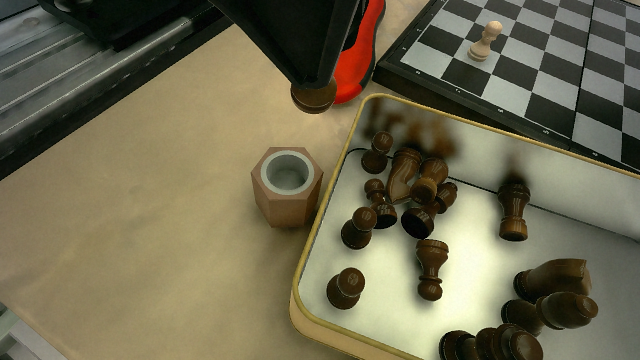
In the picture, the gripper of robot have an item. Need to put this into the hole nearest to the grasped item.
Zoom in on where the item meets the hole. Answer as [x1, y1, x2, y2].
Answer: [230, 60, 390, 220]
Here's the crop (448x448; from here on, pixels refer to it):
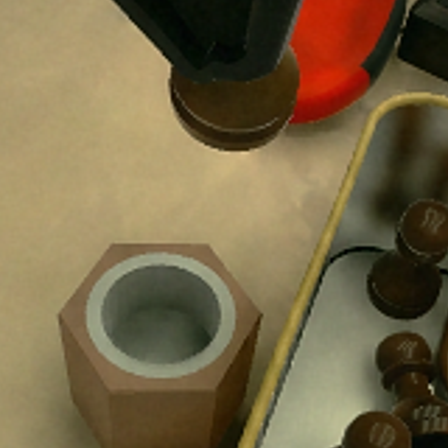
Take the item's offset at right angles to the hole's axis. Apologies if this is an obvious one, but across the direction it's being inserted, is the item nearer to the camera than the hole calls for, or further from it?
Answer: further
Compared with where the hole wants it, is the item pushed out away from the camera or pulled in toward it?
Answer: Pushed out
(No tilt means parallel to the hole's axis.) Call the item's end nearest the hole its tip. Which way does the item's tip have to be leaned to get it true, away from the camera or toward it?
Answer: Toward
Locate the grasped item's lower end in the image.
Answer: (231, 102)
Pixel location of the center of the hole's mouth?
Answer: (161, 312)
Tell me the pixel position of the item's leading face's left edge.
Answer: (170, 96)
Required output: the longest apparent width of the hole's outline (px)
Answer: 120
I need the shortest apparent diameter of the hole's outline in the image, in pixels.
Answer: 99
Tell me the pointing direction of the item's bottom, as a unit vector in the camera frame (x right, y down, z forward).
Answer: [-0.11, 0.33, 0.94]
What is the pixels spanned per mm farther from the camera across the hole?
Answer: 4.8
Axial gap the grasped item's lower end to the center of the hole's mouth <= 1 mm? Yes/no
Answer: no
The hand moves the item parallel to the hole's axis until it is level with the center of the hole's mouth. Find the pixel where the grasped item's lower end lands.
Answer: (209, 303)
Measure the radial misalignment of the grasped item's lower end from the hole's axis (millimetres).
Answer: 8.6
